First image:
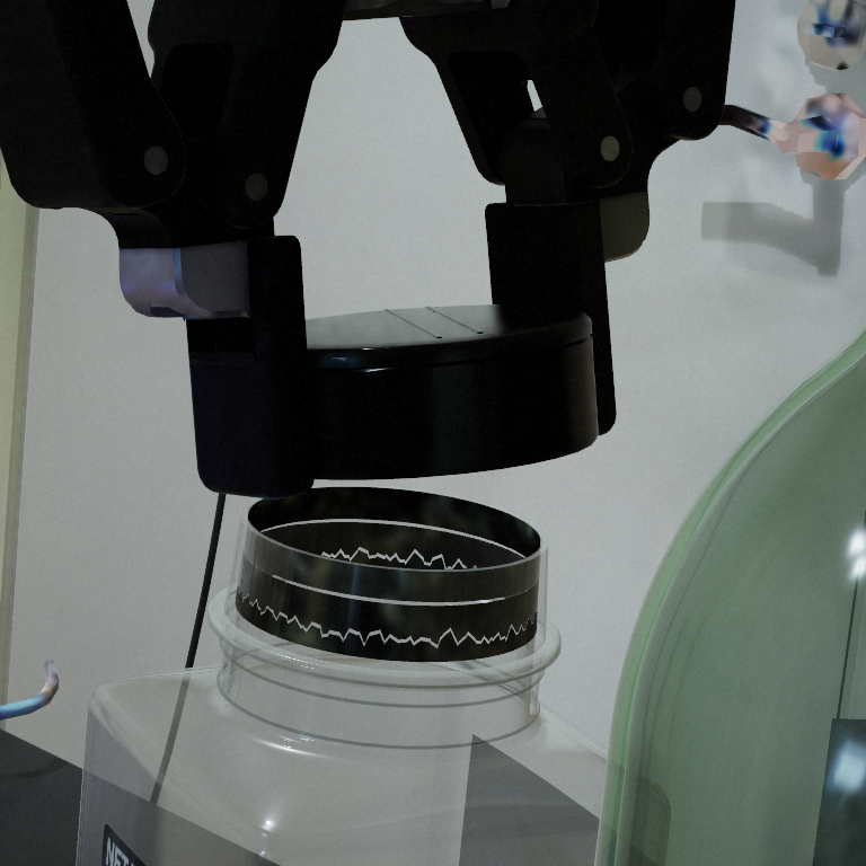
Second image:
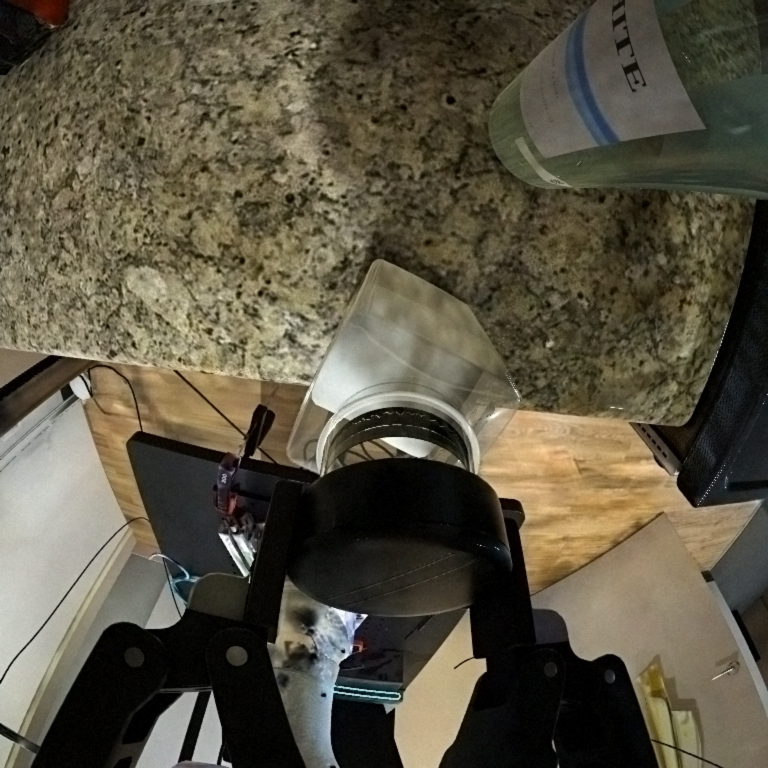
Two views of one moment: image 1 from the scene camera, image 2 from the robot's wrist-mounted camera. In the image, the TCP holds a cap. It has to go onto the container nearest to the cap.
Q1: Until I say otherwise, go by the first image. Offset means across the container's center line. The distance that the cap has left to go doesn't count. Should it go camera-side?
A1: No.

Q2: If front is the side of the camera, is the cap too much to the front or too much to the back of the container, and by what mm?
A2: Too much to the front, 2.8 mm.

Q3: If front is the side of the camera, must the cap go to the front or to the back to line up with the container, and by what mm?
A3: To the back, 2.8 mm.

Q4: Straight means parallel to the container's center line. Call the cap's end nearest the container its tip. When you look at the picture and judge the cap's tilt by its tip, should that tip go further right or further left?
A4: The tip should go further left.

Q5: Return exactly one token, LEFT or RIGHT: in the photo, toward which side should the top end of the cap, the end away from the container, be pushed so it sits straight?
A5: RIGHT

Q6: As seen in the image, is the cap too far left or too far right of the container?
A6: Too far right

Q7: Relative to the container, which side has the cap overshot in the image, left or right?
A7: Right

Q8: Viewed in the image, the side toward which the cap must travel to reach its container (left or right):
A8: Left

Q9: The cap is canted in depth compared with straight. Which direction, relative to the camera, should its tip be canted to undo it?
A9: Away from the camera

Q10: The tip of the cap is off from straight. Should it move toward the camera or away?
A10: away

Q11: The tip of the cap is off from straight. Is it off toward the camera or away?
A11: toward
